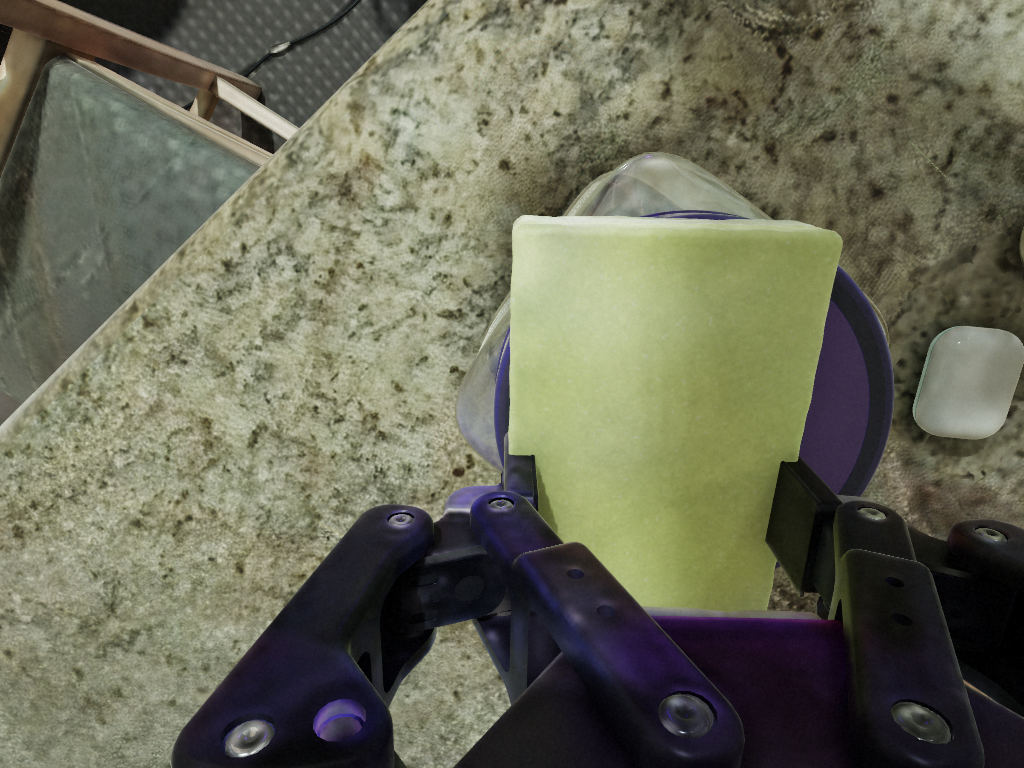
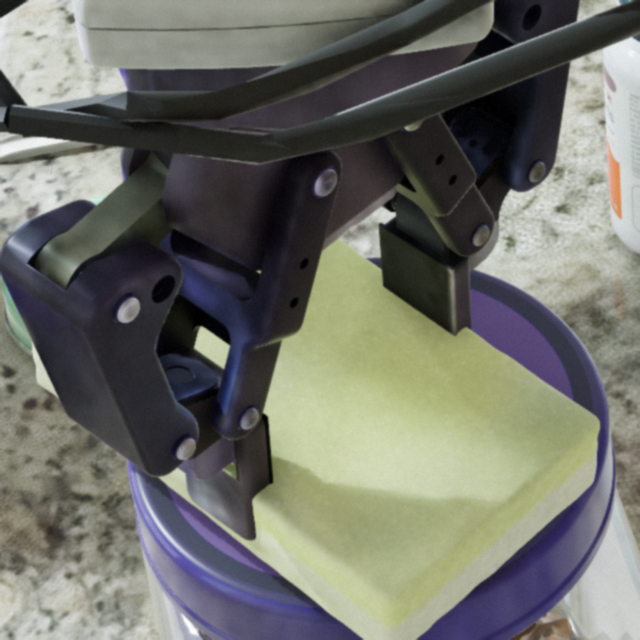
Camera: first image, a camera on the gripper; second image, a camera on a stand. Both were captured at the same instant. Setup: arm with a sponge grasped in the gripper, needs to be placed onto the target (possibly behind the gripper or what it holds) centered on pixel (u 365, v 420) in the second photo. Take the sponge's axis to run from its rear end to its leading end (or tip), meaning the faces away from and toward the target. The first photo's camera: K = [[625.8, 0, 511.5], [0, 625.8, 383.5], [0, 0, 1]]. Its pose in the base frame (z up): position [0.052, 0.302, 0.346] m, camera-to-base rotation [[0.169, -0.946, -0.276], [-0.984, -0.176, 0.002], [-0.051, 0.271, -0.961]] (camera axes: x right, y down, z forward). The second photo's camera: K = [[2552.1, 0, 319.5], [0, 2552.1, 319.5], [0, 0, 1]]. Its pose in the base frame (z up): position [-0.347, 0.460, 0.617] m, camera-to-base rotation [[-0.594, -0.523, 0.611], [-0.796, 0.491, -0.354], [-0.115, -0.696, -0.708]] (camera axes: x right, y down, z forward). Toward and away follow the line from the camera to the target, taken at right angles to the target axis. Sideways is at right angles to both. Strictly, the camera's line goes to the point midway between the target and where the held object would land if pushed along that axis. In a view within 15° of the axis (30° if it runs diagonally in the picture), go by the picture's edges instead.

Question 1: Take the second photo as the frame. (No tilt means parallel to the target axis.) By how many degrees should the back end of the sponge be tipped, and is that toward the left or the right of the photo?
5°, toward the left.
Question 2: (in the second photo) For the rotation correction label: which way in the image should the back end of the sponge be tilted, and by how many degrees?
Left, 5°
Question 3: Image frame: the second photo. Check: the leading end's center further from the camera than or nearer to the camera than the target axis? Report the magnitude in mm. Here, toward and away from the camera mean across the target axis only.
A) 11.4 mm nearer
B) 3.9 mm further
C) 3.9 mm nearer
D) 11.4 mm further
A
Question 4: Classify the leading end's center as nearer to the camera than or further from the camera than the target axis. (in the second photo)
Nearer
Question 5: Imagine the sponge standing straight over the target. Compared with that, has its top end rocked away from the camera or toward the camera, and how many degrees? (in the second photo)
Toward the camera, 3 degrees.
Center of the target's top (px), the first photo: [691, 420]
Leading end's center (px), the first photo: [637, 436]
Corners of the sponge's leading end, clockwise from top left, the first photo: [512, 213], [805, 218], [734, 611], [507, 605]
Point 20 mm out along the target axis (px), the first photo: [709, 446]
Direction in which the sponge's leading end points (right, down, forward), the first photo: [0.02, -0.37, 0.93]
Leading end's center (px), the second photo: [310, 429]
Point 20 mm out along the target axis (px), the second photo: [356, 362]
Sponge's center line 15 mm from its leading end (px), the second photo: [308, 387]
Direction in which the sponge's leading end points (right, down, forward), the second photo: [0.02, 0.67, 0.74]
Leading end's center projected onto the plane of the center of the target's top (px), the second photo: [316, 465]
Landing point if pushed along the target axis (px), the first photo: [631, 421]
